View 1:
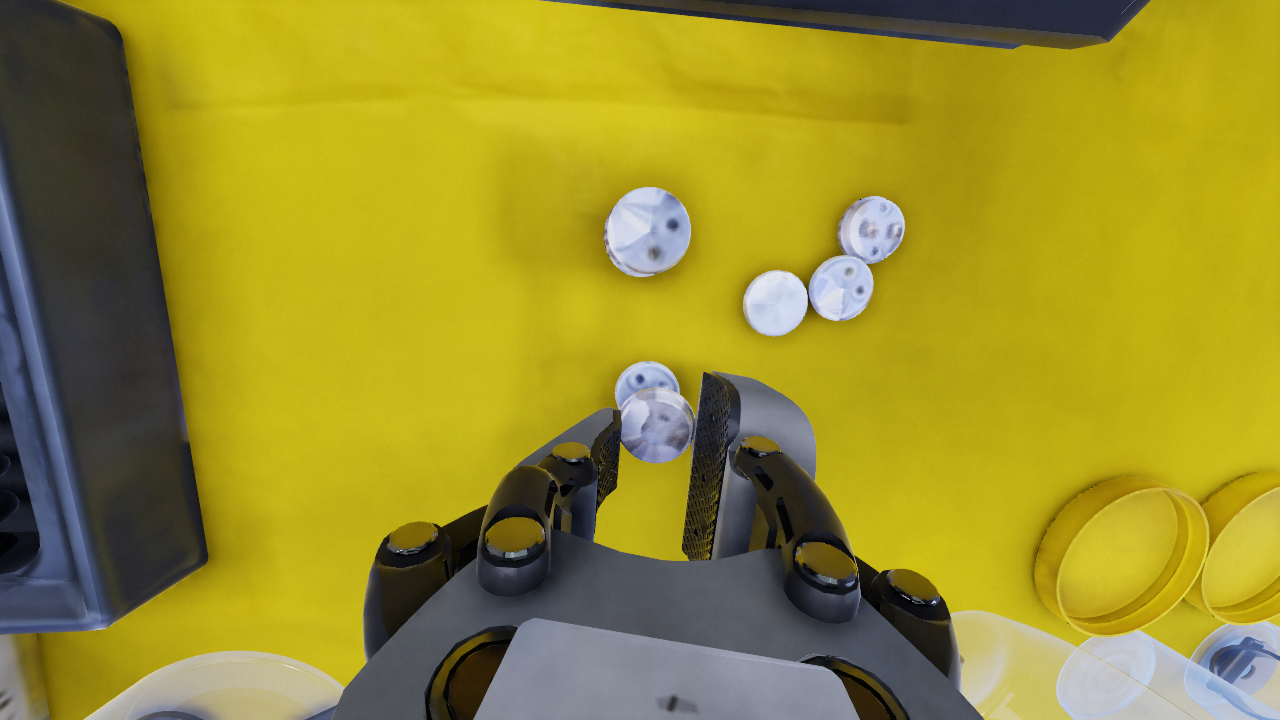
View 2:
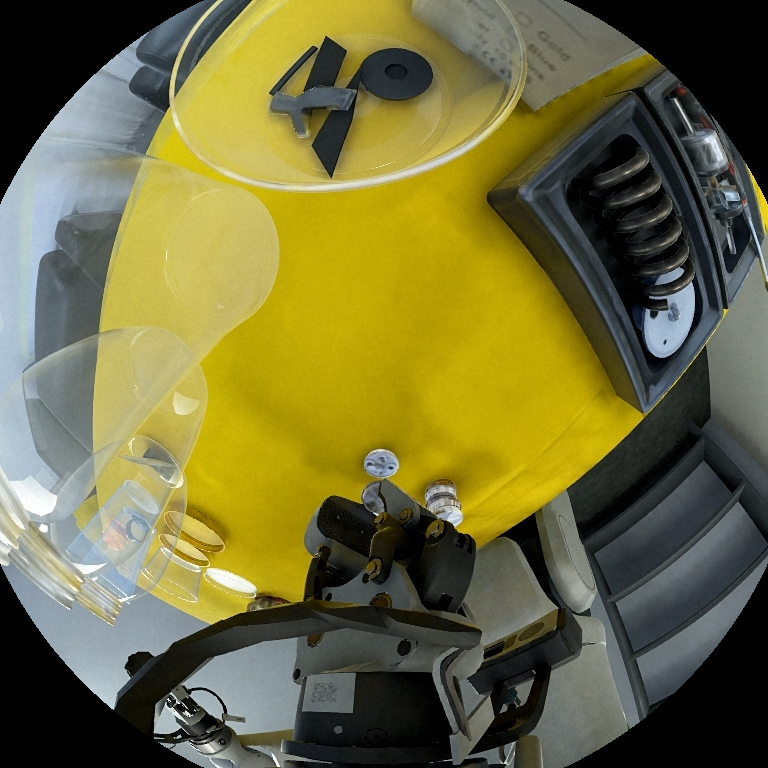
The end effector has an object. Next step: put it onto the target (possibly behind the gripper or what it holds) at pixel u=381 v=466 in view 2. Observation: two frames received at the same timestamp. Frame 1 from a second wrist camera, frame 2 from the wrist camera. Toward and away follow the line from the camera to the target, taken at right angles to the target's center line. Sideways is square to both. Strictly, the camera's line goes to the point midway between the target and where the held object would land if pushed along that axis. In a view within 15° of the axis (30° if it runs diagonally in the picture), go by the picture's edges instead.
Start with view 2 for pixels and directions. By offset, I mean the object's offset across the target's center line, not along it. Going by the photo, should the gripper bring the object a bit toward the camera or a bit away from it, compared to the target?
A bit away from the camera, 1.5 mm.

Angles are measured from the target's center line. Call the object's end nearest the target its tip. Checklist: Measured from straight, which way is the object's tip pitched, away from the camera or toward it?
The tip is pitched 10.3° away from the camera.
